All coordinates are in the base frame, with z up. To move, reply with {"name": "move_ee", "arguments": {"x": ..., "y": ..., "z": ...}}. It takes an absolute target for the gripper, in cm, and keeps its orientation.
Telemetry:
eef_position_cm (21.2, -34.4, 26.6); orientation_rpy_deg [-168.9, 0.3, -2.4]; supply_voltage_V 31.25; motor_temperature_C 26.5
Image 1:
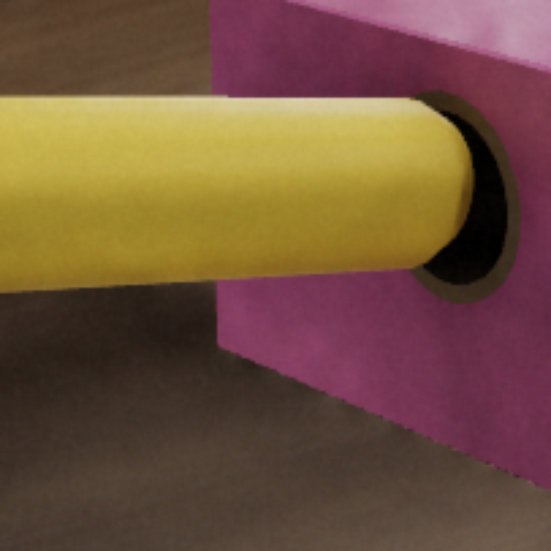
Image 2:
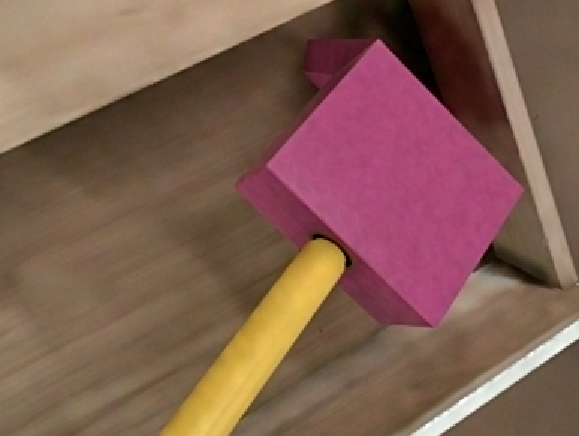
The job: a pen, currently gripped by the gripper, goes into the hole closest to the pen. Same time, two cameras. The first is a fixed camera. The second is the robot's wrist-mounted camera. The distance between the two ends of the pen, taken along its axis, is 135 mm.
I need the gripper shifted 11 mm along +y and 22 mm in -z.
{"name": "move_ee", "arguments": {"x": 21.2, "y": -33.3, "z": 24.4}}
